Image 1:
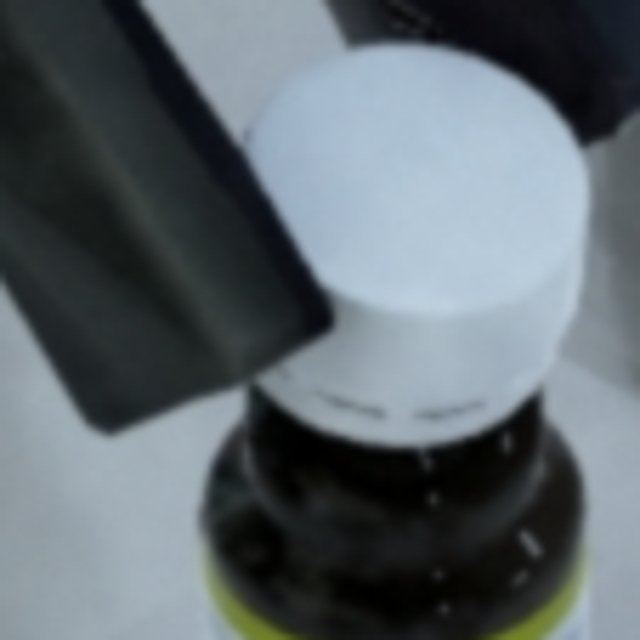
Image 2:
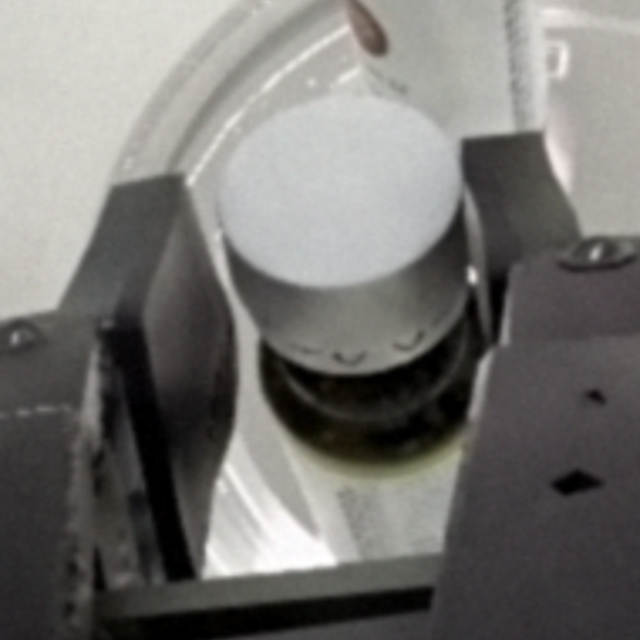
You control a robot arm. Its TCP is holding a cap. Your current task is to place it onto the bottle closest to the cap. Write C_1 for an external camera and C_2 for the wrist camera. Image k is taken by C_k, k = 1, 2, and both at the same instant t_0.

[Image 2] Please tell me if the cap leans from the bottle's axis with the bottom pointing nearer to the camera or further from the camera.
nearer
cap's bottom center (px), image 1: x=390, y=313
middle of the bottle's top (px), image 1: x=393, y=392
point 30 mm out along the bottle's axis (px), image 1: x=392, y=30
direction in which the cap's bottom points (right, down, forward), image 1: [-0.11, 0.64, 0.76]
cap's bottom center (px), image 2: x=357, y=280
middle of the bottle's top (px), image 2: x=364, y=309
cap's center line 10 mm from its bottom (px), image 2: x=343, y=212
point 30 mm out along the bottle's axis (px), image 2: x=321, y=151
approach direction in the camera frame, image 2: [0.15, 0.41, 0.90]
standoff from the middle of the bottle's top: 6.6 mm
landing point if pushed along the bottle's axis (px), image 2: x=365, y=311
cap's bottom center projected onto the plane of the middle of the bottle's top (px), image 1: x=390, y=391
